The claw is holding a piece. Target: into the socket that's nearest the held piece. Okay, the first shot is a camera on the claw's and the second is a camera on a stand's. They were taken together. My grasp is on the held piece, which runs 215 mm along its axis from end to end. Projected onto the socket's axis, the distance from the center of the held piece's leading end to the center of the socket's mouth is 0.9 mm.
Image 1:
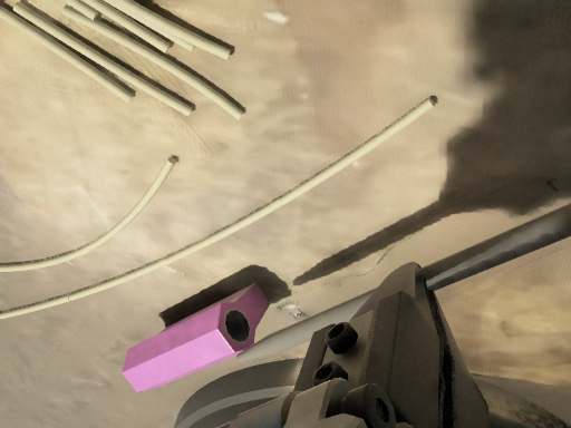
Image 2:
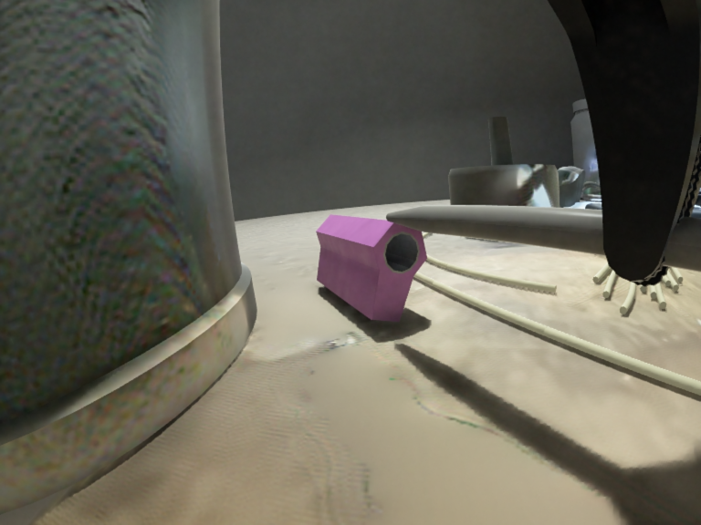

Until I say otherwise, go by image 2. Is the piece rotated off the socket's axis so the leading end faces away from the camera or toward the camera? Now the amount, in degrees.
toward, 1.4 degrees

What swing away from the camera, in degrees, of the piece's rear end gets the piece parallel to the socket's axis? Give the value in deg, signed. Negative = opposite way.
-1.4

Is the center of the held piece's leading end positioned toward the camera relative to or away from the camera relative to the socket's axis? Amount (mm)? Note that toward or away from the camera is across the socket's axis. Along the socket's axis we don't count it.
toward, 6.2 mm

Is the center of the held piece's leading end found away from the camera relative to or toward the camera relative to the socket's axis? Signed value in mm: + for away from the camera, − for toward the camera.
-6.2
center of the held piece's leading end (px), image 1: x=239, y=357
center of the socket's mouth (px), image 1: x=237, y=325
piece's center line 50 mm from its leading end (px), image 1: x=372, y=302
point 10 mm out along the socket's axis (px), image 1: x=260, y=315
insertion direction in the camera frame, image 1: [-0.73, 0.42, 0.54]
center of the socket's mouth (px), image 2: x=402, y=252
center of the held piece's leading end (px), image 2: x=389, y=217
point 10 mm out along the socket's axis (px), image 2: x=423, y=258
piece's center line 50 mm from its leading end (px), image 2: x=572, y=229
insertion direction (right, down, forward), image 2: [-0.39, -0.17, 0.91]
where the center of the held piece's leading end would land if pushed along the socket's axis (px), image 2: x=388, y=217
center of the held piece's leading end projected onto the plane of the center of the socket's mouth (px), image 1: x=237, y=358

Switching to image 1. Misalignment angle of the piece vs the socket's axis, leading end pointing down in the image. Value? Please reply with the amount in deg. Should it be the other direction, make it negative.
0.6

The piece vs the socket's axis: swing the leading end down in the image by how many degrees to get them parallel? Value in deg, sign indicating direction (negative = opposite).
-0.6
